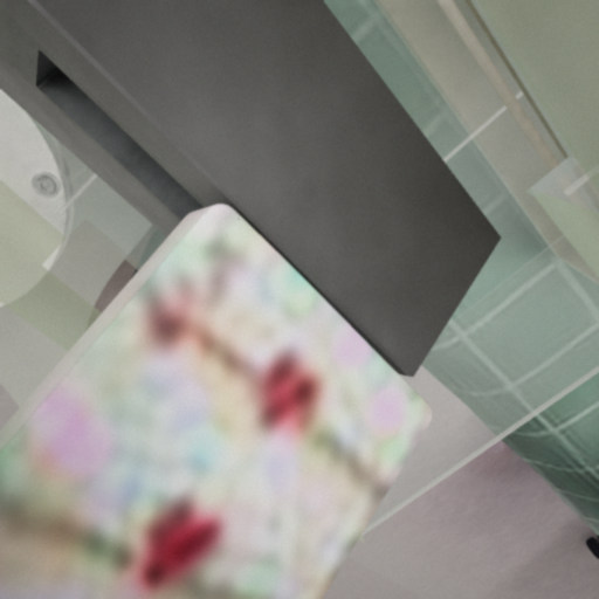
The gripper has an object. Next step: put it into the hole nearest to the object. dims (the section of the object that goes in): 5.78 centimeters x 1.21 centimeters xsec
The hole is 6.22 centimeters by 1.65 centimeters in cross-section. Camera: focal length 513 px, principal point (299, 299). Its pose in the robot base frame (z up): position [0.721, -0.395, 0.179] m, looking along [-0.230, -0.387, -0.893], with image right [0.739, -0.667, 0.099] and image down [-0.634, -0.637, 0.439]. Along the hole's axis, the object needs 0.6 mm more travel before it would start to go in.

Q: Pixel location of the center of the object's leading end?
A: (325, 312)

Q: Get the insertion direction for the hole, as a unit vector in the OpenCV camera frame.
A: [0.57, -0.77, 0.28]

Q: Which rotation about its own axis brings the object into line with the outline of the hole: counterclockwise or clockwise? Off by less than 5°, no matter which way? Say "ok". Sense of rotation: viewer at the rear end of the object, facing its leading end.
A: ok

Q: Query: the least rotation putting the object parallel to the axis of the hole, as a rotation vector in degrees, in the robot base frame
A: [0, 1, 0]

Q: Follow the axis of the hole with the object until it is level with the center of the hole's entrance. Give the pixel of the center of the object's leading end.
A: (327, 310)

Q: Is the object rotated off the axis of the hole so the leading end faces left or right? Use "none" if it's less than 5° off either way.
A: none

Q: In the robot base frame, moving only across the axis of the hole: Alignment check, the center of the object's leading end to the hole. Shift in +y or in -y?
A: +y

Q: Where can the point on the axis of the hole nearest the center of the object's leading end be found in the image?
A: (182, 209)

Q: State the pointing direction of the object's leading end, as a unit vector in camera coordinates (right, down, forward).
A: [0.58, -0.77, 0.25]

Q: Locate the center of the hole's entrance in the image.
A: (184, 206)

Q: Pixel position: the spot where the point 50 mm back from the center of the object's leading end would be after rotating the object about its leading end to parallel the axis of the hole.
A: (141, 567)

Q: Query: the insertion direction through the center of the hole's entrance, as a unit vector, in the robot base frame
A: [0.85, 0.00, -0.53]

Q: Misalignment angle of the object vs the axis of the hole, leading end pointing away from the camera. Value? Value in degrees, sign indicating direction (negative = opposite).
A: -1.3

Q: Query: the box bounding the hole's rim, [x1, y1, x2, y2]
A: [35, 48, 317, 316]

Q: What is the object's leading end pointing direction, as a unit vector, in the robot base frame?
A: [0.86, 0.01, -0.51]

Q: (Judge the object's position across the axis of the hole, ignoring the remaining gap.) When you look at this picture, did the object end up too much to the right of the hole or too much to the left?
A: right

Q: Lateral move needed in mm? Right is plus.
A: -32 mm
